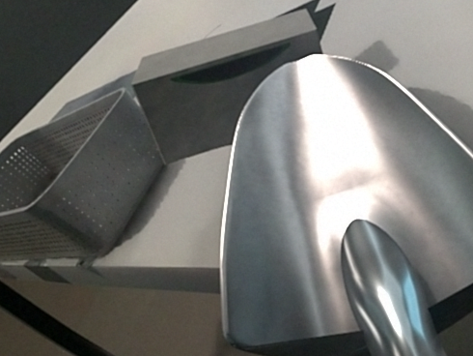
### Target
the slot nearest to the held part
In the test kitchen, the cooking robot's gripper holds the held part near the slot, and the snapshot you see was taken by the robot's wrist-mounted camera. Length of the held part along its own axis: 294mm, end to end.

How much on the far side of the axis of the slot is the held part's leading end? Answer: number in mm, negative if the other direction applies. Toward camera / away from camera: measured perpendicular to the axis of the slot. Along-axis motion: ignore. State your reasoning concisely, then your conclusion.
Leading end at [298, 59], slot at [233, 68]
Gap along the axis ≈ 13.6 mm
Pushed straight in, it lands at [294, 48]
Its miss has a component of 7.4 px to the near side
Scale that way ≈ 1.74 px/mm
Offset = 7.4 / 1.74 = 4.3 mm
Answer: -4.3

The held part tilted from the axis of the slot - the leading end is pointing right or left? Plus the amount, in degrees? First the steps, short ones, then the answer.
Leading end at [298, 59]
50 mm back along its center line: [320, 117]
If it were straight, that would be at [318, 114]
The difference has a component of 1.4 px right
At about 2.54 px/mm, that's 1.4 / 2.54 = 0.6 mm
Its rear end leans asin(0.6 / 50) = 1° that way, so its leading end points left
Answer: left, 1 degree

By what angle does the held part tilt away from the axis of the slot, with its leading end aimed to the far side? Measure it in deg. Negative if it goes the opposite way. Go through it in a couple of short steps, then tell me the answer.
If it were straight, the held part would be seen about 27° from end-on
It's seen about 28° from end-on
Its rear end leans 28 - 27 = 1° to the far side, so its leading end points to the near side
Answer: -1
